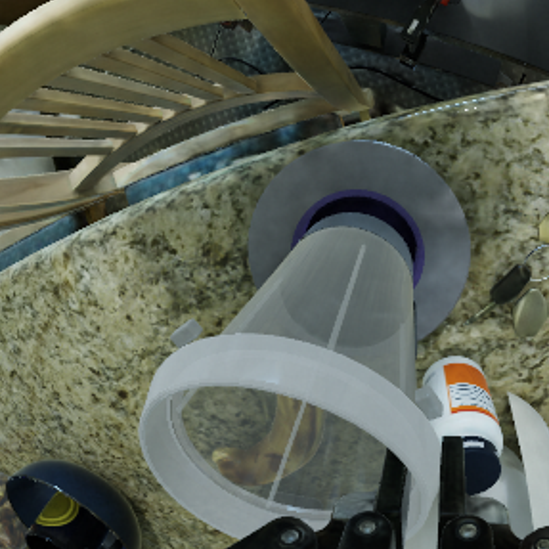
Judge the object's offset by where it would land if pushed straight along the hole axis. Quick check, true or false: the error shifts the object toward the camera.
False
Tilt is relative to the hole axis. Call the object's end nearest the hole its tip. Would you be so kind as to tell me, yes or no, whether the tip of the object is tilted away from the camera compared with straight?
No
